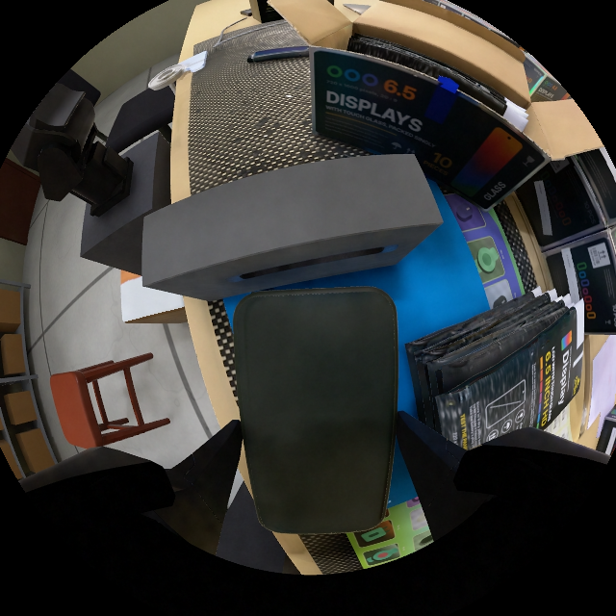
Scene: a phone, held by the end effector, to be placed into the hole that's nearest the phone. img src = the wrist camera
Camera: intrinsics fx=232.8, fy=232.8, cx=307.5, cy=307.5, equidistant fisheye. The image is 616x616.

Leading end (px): (313, 288)
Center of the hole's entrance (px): (312, 262)
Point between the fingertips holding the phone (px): (314, 426)
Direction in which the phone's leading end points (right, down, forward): [-0.04, -1.00, 0.06]

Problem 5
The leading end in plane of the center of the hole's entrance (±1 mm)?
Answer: No
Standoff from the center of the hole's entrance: 16.4 mm
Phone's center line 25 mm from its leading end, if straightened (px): (323, 339)
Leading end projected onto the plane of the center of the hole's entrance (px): (307, 257)

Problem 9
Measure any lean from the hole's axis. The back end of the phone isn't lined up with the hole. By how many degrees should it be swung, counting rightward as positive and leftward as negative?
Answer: +8°

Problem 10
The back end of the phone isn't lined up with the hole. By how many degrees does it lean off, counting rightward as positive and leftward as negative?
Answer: -8°

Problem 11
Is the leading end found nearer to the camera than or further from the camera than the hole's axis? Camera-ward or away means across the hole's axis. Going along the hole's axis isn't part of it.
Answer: Nearer

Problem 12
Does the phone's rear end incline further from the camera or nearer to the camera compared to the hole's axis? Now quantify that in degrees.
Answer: 1° further

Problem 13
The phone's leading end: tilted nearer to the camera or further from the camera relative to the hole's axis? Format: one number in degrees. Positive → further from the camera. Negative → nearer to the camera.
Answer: -1
